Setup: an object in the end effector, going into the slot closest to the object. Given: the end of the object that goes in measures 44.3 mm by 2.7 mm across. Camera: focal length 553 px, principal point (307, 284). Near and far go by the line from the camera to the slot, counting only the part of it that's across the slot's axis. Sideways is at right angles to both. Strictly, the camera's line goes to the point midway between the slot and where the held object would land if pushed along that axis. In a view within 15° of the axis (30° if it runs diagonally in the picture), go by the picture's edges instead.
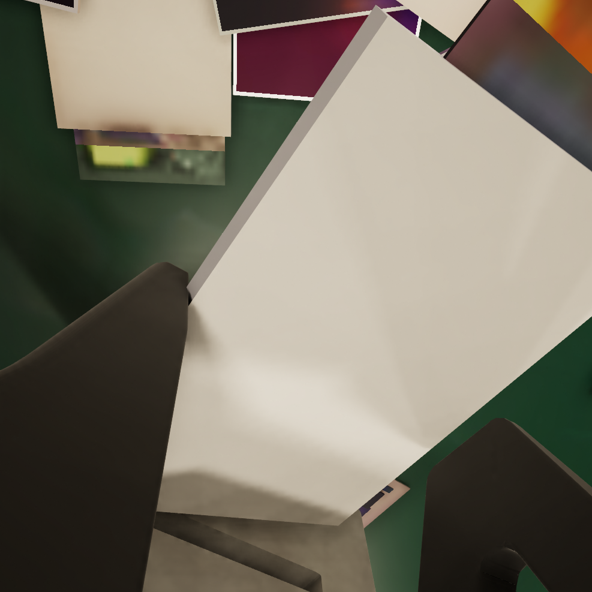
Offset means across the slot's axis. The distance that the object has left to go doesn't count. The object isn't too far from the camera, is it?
No, it isn't.
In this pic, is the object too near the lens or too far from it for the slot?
Too near
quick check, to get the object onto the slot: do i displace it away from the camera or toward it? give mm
away from the camera, 6.6 mm
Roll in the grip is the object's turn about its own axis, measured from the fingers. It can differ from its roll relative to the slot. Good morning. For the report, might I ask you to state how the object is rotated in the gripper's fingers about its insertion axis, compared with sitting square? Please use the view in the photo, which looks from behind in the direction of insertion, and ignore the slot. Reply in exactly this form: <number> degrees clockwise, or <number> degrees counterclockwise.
16.5 degrees counterclockwise
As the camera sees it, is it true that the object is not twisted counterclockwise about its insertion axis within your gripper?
No
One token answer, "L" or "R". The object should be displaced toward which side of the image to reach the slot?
R
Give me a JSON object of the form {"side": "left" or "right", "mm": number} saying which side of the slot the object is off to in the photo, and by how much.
{"side": "left", "mm": 2.5}
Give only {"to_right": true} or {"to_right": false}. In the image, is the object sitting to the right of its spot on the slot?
{"to_right": false}
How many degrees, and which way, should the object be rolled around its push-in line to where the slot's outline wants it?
15.8° clockwise.
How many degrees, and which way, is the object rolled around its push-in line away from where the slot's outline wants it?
15.8° counterclockwise.
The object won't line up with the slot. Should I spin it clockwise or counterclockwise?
Spin it 15.8° clockwise.
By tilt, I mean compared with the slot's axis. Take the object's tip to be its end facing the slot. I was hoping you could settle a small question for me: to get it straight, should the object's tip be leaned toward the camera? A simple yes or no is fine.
Yes
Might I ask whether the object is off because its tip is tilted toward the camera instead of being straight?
No
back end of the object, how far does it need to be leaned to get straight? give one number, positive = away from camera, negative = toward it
+7.7°
